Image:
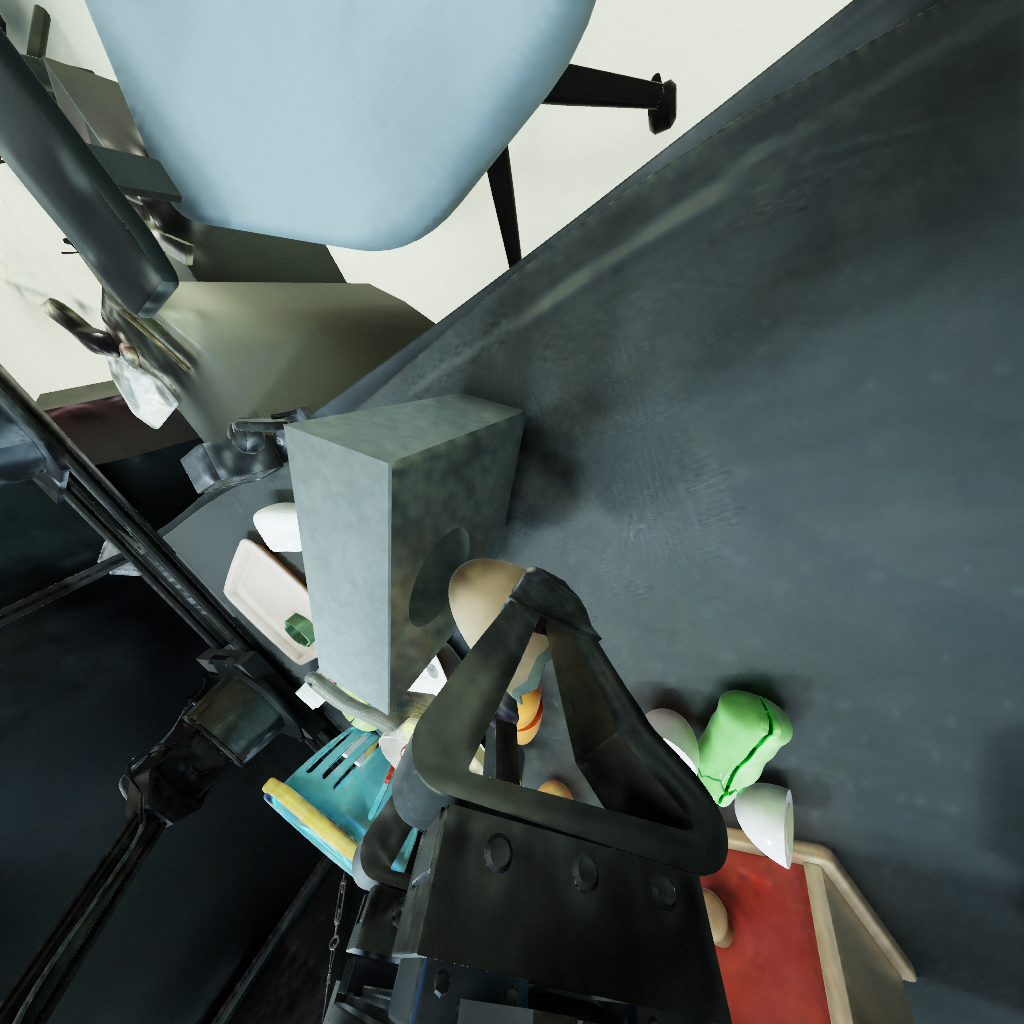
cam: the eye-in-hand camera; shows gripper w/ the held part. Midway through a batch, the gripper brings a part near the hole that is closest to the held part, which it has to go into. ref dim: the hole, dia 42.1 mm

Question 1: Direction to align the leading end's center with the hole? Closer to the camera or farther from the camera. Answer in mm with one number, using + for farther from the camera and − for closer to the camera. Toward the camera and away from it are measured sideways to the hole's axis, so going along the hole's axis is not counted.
-5.6
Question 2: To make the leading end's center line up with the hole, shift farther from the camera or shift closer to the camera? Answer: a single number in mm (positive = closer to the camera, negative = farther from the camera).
+5.6
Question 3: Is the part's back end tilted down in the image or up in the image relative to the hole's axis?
down
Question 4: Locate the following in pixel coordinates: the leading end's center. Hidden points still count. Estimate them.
[457, 570]
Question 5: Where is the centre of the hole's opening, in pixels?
[442, 576]
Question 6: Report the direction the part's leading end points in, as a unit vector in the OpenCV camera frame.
[-0.77, -0.57, 0.28]
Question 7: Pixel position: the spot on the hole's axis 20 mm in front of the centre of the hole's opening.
[486, 596]
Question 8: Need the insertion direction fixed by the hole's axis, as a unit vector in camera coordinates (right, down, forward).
[-0.90, -0.34, 0.28]
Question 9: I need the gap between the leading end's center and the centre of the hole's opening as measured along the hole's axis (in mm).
2.3 mm
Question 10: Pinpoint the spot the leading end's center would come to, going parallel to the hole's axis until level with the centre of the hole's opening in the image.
[452, 568]
